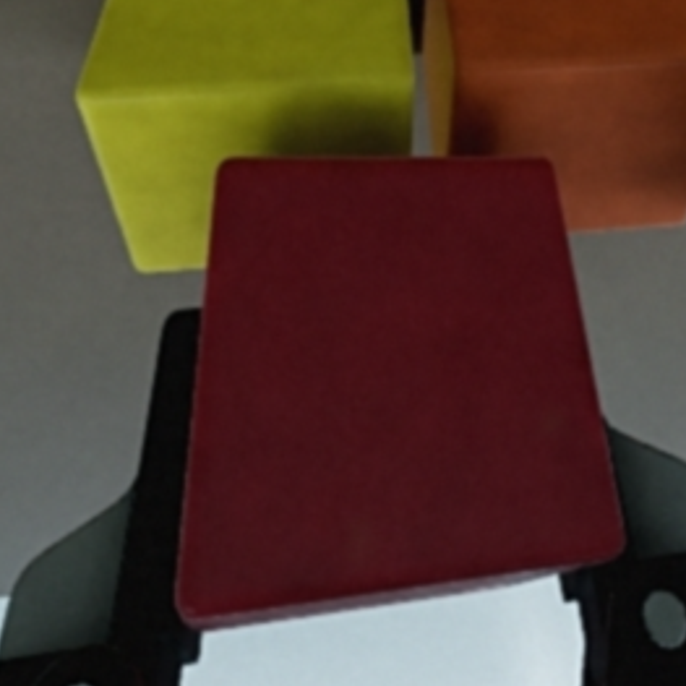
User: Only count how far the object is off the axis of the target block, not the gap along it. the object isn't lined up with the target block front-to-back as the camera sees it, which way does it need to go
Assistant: forward, toward the camera
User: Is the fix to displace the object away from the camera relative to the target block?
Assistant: No
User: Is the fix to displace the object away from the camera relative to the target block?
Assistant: No
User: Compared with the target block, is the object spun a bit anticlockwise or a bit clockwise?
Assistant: clockwise
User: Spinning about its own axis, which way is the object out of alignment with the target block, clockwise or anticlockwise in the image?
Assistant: It's out clockwise.
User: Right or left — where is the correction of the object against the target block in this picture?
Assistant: Left
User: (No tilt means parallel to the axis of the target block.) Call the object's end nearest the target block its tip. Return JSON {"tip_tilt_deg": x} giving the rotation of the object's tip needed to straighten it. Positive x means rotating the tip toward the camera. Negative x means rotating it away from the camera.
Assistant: {"tip_tilt_deg": -11}
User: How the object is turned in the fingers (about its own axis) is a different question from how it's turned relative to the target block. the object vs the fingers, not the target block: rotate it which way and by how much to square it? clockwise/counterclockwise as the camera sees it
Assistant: counterclockwise, 10°
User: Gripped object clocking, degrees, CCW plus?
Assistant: -10°
